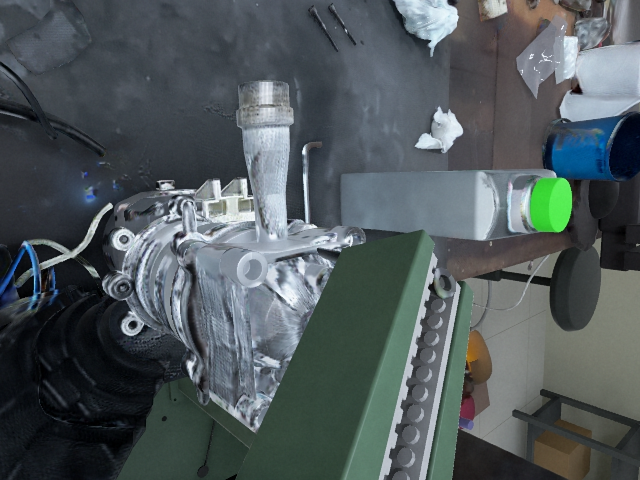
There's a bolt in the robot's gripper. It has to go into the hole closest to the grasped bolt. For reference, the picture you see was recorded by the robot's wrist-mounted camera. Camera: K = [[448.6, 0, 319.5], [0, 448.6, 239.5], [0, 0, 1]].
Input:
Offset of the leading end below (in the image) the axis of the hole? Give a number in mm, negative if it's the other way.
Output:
-9.6

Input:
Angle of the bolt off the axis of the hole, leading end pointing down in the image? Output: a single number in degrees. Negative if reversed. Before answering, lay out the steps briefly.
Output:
Leading end at (321, 253)
30 mm back along its center line: (386, 269)
If it were straight, that would be at (397, 266)
The difference has a component of 5.0 px down in the image
At about 3.9 px/mm, that's 5.0 / 3.9 = 1.3 mm
Its rear end leans asin(1.3 / 30) = 2° that way, so its leading end points up in the image
Final answer: -2

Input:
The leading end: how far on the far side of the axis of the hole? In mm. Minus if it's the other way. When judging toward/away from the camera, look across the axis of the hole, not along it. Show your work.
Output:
Leading end at (321, 253), hole at (253, 269)
Gap along the axis ≈ 15.1 mm
Pushed straight in, it lands at (292, 247)
Its miss has a component of 33.4 px farther from the camera
Scale that way ≈ 2.52 px/mm
Offset = 33.4 / 2.52 = 13.3 mm
Final answer: 13.3

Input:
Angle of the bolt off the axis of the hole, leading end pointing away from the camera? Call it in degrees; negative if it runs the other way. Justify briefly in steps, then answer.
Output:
Leading end at (321, 253)
30 mm back along its center line: (386, 269)
If it were straight, that would be at (397, 266)
The difference has a component of 9.1 px closer to the camera
At about 2.52 px/mm, that's 9.1 / 2.52 = 3.6 mm
Its rear end leans asin(3.6 / 30) = 7° that way, so its leading end points farther from the camera
Final answer: 7
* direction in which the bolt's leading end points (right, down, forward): [-0.55, -0.11, 0.83]
